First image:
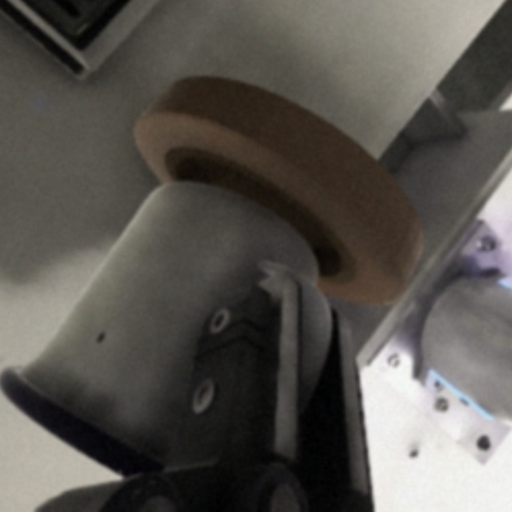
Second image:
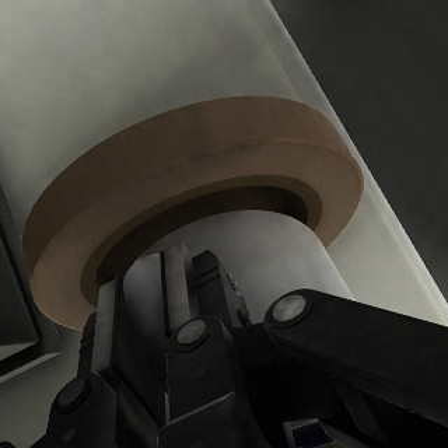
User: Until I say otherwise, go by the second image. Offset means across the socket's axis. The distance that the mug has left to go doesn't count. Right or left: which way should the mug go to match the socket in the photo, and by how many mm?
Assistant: Left, 1.0 mm
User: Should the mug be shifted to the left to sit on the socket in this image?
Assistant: Yes
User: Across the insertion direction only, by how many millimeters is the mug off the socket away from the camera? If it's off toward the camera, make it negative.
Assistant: +7.9 mm
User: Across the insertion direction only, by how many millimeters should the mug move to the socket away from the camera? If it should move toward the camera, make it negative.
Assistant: -7.9 mm
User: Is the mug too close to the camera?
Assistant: No.
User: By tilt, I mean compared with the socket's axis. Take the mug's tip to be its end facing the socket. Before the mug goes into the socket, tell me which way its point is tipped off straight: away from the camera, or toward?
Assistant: Away
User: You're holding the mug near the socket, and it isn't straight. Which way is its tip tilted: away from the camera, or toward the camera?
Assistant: away
